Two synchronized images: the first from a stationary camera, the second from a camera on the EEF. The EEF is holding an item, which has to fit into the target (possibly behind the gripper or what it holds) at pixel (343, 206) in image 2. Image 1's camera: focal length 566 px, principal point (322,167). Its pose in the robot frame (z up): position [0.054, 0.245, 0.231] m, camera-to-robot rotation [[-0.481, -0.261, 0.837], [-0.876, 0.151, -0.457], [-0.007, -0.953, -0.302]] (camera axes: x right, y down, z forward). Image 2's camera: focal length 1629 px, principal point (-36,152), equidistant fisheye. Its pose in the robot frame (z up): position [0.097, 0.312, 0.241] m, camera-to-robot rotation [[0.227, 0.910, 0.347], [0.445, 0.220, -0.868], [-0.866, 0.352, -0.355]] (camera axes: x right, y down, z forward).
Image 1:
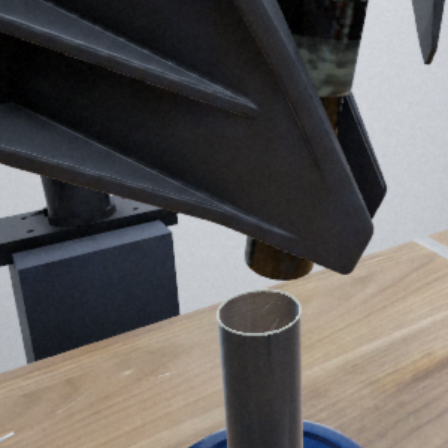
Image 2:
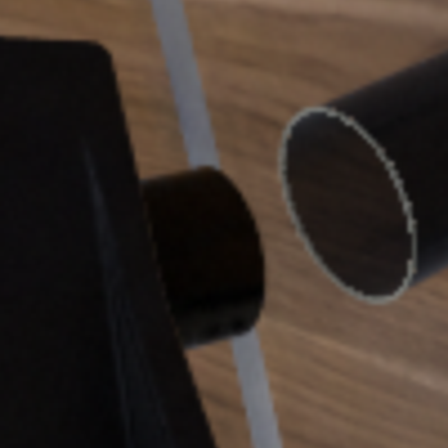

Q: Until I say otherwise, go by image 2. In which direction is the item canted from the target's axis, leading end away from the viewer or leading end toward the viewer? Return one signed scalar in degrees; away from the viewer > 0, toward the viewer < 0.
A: -1
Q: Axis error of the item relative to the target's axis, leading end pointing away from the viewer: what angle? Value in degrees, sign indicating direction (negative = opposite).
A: -1
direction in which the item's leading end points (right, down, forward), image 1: [-0.16, 0.91, 0.38]
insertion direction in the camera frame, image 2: [0.87, -0.35, 0.36]
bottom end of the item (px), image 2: (224,250)
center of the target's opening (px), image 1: (259,310)
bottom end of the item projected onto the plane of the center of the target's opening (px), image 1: (280,298)
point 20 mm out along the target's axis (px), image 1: (255,228)
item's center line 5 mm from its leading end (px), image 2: (175,262)
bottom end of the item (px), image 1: (279,261)
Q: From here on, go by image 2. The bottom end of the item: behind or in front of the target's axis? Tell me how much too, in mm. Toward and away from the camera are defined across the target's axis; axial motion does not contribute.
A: behind, 6.5 mm
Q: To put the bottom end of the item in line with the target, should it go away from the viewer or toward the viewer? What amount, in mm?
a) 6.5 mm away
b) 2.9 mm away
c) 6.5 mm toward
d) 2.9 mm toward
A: c
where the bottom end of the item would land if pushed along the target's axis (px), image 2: (305,211)
